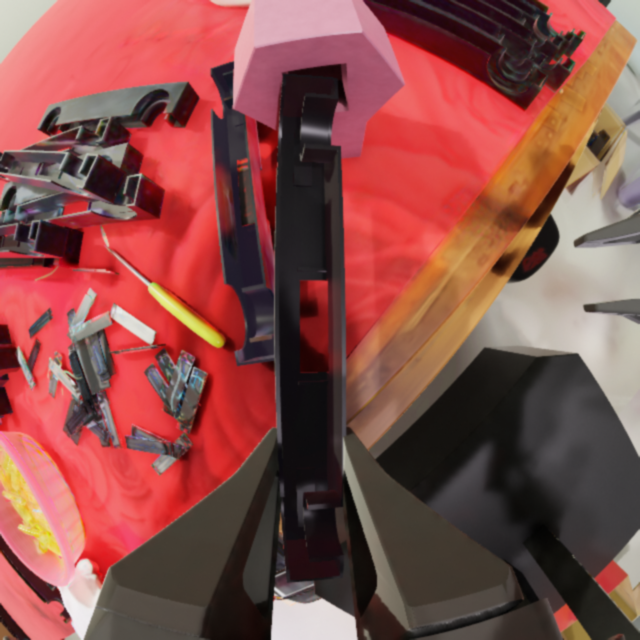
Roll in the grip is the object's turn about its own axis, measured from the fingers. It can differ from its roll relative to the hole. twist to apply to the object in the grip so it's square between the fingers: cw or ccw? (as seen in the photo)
ccw
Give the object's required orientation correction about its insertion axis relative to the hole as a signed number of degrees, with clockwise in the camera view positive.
-14°
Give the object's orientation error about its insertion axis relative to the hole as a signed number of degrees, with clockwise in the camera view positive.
14°
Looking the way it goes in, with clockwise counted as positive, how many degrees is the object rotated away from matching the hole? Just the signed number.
+14
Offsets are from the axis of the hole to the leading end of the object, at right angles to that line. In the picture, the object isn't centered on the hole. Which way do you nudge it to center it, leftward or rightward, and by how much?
Rightward, 5 mm
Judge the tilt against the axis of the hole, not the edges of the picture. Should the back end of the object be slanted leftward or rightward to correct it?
It should be slanted rightward.
